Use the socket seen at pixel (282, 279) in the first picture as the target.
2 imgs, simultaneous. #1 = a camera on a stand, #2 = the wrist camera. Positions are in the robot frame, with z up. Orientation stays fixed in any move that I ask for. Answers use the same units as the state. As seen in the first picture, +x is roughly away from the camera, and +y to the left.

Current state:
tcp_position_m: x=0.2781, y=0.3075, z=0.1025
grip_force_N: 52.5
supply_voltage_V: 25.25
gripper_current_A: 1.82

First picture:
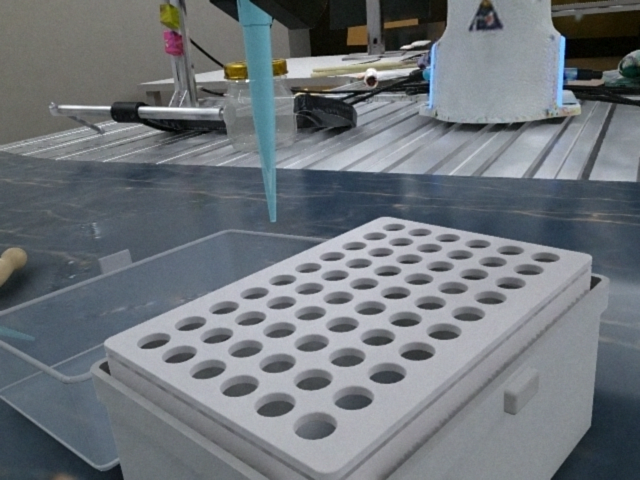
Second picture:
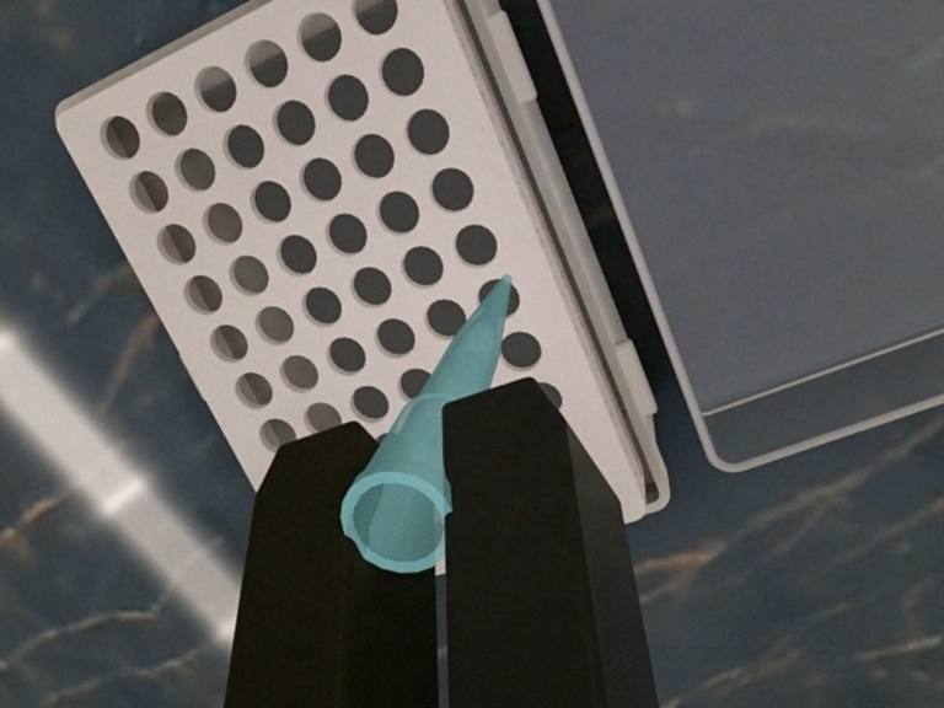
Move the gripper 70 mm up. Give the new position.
x=0.2781, y=0.3075, z=0.1725
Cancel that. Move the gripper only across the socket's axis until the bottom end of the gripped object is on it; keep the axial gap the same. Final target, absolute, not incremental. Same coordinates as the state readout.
x=0.2706, y=0.3060, z=0.1025
